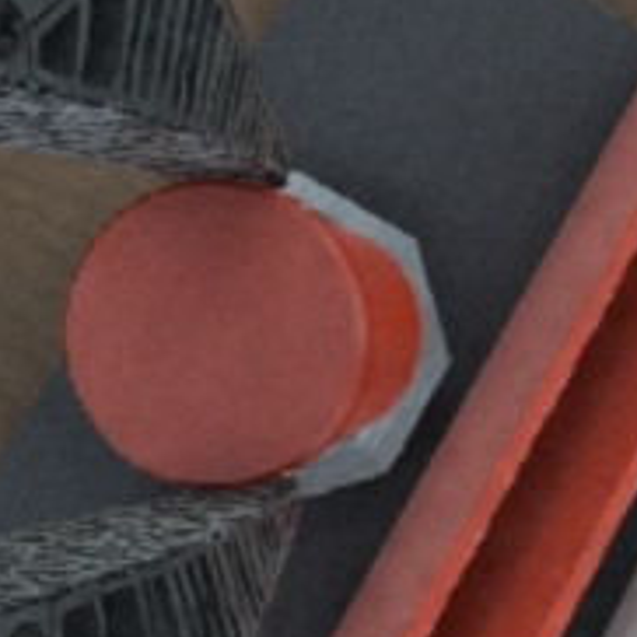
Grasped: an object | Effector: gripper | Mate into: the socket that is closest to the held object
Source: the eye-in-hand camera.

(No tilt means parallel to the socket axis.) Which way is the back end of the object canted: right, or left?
It's canted left.
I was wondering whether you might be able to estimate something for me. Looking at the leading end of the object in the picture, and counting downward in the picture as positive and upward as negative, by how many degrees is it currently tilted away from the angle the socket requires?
-3°
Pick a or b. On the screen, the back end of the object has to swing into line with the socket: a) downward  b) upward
b
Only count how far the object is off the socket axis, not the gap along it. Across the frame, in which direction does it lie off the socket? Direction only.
right
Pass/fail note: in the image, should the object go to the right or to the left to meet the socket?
To the left
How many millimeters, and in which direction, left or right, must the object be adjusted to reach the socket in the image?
3.0 mm, left
